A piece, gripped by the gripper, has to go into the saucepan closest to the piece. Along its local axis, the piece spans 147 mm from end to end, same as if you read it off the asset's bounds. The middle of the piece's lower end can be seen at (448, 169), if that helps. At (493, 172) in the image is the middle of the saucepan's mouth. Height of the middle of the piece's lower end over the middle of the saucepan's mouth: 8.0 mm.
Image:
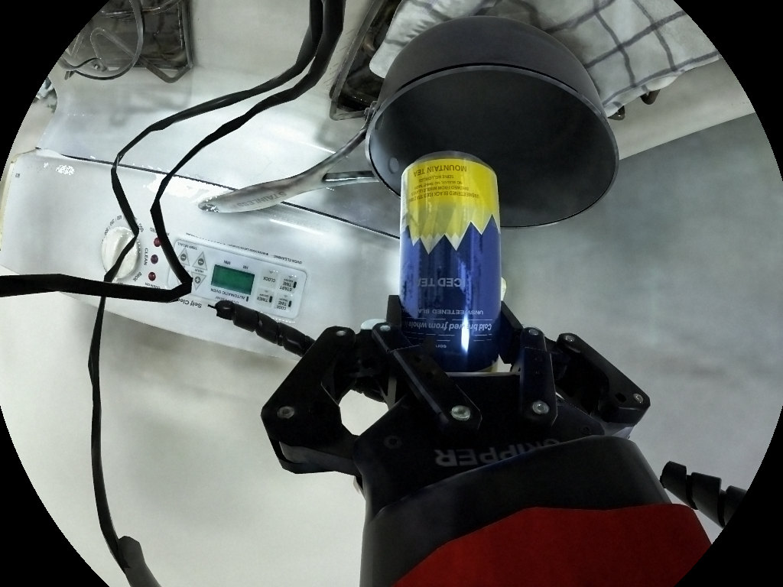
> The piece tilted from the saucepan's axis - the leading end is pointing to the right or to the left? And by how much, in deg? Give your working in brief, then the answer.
Leading end at (448, 169)
50 mm back along its center line: (450, 248)
If it were straight, that would be at (440, 243)
The difference has a component of 9.2 px to the right
At about 1.8 px/mm, that's 9.2 / 1.8 = 5.1 mm
Its rear end leans asin(5.1 / 50) = 6° that way, so its leading end points to the left
Answer: 6 deg left
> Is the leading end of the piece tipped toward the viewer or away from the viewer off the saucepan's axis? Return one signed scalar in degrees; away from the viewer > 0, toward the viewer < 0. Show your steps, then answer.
Leading end at (448, 169)
50 mm back along its center line: (450, 248)
If it were straight, that would be at (440, 243)
The difference has a component of 5.6 px away from the viewer
At about 0.68 px/mm, that's 5.6 / 0.68 = 8.2 mm
Its rear end leans asin(8.2 / 50) = 9° that way, so its leading end points toward the viewer
Answer: -9
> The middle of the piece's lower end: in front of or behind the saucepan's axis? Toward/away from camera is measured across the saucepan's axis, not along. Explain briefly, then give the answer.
Leading end at (448, 169), saucepan at (493, 172)
Gap along the axis ≈ 8.0 mm
Pushed straight in, it lands at (449, 160)
Its miss has a component of 8.5 px toward the viewer
Scale that way ≈ 0.95 px/mm
Offset = 8.5 / 0.95 = 8.9 mm
Answer: In front
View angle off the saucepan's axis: 53 deg
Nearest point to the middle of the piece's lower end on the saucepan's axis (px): (493, 182)
